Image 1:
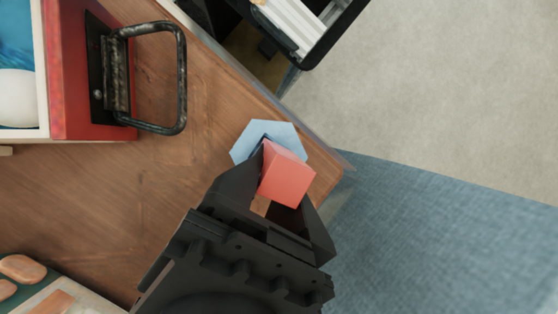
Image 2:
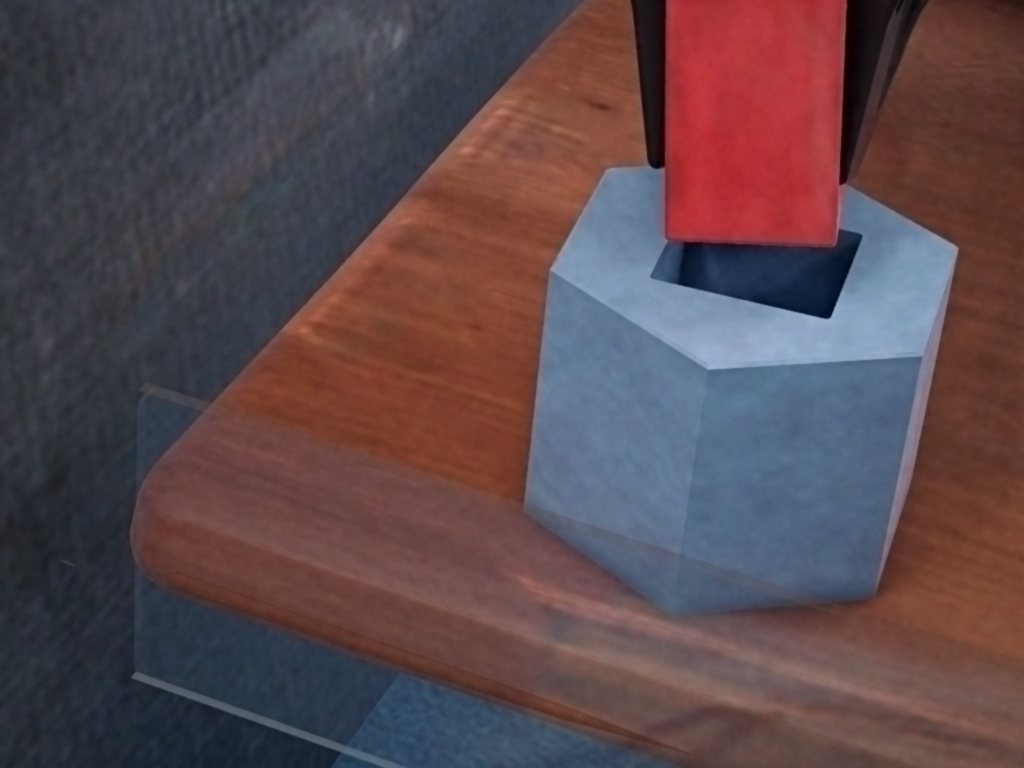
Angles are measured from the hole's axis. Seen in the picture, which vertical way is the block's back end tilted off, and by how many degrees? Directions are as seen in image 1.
Down, 11°
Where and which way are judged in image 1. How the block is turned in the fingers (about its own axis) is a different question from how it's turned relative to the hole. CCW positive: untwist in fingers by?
-8°
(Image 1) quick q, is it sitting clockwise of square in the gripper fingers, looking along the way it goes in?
no
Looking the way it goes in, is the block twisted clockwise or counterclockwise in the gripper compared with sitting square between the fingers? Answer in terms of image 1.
It's twisted counterclockwise in the gripper.
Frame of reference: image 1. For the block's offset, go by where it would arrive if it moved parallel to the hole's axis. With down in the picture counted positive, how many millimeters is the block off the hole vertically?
2.0 mm
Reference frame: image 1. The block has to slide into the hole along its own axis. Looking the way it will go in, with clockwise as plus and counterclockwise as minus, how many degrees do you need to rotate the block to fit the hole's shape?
+8°
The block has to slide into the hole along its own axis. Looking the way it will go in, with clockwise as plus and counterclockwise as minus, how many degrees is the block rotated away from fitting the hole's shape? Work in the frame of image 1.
-8°
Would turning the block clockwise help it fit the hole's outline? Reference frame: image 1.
Yes.
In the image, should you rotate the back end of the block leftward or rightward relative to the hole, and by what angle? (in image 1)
Leftward, 3°
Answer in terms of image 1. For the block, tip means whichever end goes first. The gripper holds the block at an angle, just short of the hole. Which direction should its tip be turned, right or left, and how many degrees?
Right, 3 degrees
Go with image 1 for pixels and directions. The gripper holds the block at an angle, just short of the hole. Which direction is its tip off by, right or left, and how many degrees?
Left, 3 degrees
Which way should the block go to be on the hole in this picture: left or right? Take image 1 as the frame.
left
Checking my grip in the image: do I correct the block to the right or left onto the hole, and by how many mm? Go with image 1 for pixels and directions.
Left, 0.7 mm
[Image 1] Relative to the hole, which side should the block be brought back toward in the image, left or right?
Left
